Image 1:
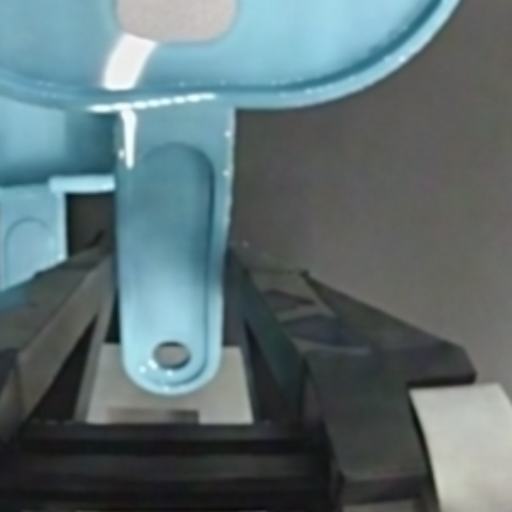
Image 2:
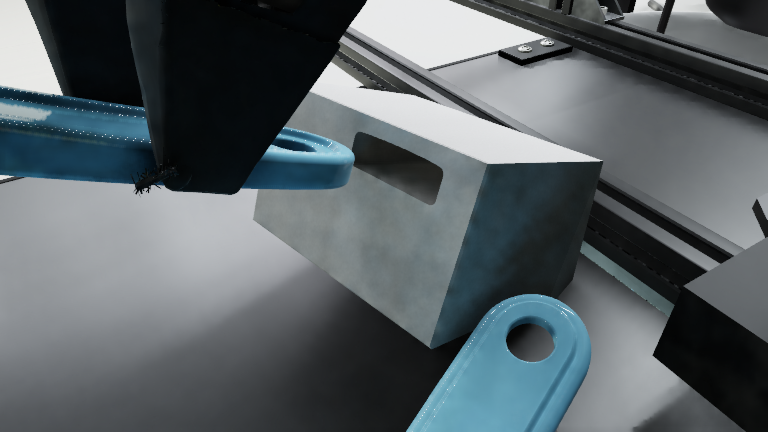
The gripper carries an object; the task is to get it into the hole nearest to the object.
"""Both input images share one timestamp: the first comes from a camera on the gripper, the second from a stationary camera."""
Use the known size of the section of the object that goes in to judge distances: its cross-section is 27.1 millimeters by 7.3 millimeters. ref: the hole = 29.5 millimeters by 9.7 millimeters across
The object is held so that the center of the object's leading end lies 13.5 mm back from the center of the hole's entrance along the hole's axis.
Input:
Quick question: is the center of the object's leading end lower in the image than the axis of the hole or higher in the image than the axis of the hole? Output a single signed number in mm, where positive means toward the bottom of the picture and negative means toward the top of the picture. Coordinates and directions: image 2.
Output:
-2

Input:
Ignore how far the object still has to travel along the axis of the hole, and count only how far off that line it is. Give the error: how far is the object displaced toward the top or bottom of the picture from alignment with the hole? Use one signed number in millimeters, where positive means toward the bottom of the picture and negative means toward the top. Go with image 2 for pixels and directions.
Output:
-2 mm

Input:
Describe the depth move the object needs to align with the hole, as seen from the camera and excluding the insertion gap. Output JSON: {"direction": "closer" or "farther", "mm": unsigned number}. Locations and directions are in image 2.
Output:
{"direction": "closer", "mm": 5}

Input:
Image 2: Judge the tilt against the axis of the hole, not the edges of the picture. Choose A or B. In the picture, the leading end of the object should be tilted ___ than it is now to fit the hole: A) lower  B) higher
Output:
B

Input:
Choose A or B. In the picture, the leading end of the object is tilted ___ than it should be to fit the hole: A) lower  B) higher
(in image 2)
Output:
A
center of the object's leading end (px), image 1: (169,387)
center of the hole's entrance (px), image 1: (150,419)
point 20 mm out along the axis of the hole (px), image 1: (150,368)
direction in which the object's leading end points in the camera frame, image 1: [-0.04, 0.82, 0.57]
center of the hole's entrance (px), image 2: (393,165)
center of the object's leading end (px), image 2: (337,156)
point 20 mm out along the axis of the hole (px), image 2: (330,166)
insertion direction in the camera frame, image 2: [0.67, -0.09, 0.73]
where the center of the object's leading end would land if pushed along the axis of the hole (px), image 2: (377,156)
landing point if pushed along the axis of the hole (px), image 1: (168,420)
